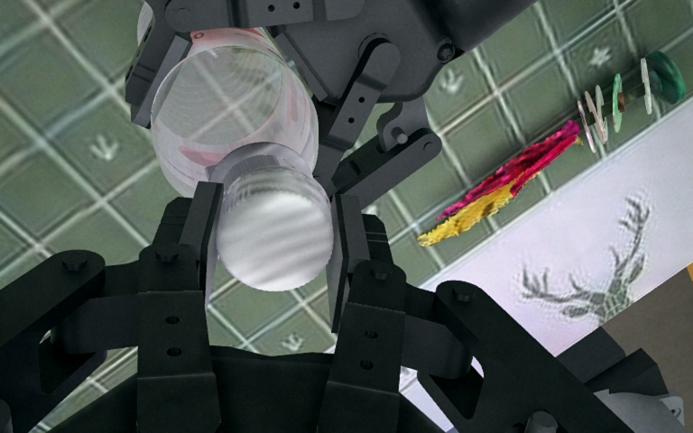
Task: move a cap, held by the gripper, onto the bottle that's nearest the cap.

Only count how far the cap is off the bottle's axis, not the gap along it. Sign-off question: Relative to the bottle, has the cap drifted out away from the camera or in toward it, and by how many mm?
In toward the camera, 2.6 mm
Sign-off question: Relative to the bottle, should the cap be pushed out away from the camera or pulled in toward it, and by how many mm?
Out away from the camera, 2.6 mm
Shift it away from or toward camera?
Away
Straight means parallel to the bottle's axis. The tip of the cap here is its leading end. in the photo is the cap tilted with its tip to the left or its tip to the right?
right
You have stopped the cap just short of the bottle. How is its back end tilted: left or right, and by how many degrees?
Left, 12°
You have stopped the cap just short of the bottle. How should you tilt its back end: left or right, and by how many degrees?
Right, 12°
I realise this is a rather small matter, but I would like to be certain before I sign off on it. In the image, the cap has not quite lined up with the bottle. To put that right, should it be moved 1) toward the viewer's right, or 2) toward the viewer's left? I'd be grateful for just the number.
2
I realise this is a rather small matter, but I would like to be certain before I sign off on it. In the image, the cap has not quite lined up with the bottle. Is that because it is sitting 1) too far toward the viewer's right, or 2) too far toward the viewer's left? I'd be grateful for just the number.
1
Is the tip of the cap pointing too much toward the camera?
No
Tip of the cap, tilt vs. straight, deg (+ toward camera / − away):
-4°
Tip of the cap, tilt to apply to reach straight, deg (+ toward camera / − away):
4°
